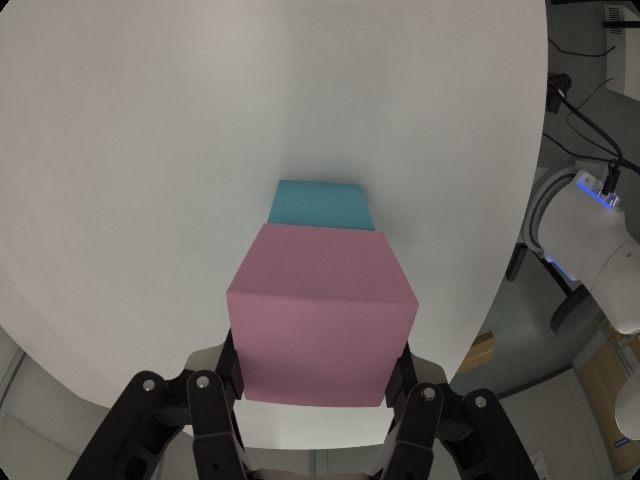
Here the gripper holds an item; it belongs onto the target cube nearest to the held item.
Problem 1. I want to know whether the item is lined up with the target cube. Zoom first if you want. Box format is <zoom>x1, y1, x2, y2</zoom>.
<zoom>130, 130, 450, 450</zoom>
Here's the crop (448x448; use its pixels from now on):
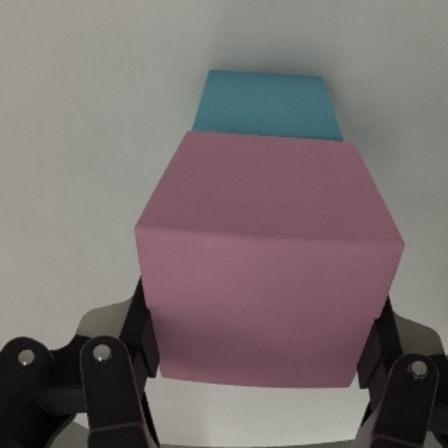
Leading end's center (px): (265, 207)
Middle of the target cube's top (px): (262, 193)
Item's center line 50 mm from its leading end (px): (263, 302)
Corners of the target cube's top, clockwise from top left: (189, 130), (345, 138), (320, 241), (196, 236)
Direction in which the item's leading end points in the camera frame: [0.01, -0.41, 0.91]
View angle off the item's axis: 32.1°
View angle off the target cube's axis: 41.7°
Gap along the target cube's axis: 15.6 mm
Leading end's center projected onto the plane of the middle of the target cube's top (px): (264, 182)
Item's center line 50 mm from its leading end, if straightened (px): (267, 322)
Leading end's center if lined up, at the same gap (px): (263, 219)

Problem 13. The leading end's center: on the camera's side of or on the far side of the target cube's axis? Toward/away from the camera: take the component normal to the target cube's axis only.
Camera's side

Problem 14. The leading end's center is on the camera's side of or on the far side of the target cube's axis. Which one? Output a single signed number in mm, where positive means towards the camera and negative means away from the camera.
6.4

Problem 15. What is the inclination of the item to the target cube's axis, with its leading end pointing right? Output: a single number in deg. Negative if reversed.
1.2

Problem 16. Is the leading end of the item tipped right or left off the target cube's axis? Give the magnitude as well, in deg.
Right, 1.2°

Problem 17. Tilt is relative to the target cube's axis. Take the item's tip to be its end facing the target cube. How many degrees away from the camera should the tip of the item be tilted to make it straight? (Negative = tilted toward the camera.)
-11.8°

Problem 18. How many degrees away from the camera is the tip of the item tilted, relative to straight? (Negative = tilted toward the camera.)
11.8°

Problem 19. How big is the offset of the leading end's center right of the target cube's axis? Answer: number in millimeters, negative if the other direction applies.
0.8

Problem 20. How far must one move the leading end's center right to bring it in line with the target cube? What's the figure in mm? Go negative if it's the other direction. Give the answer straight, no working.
-0.8

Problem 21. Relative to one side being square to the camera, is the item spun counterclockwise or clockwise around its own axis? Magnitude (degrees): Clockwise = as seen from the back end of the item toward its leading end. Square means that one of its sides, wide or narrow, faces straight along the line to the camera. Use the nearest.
Clockwise, 3.0°
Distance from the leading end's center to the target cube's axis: 6.4 mm
